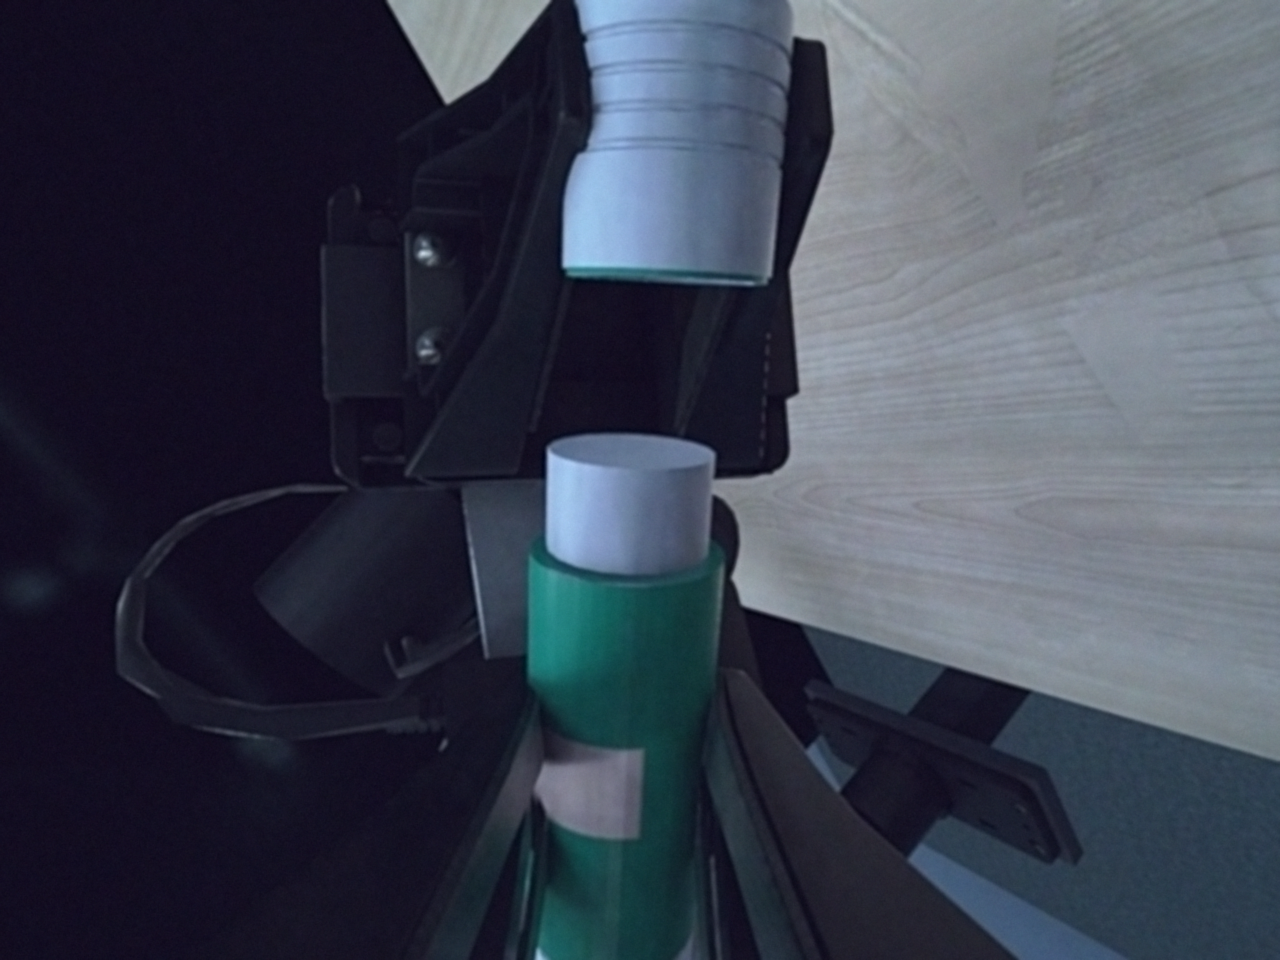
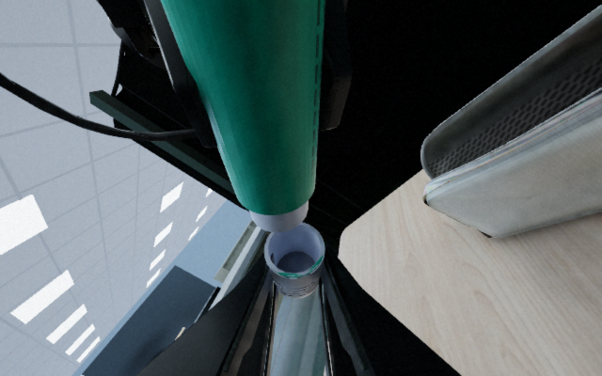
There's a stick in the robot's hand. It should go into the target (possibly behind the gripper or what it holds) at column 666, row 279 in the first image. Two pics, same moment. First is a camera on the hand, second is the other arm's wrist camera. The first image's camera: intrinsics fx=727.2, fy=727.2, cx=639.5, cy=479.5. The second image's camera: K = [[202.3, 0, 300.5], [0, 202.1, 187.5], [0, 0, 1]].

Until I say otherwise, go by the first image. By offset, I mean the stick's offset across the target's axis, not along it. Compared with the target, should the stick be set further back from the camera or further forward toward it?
Further back
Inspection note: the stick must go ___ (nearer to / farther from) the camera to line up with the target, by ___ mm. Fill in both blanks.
Farther from, 5.9 mm
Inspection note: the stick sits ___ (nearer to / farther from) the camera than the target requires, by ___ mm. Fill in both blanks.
Nearer to, 5.9 mm
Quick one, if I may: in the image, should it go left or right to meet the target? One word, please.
right
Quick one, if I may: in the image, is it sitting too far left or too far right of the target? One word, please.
left
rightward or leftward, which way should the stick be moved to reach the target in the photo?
rightward
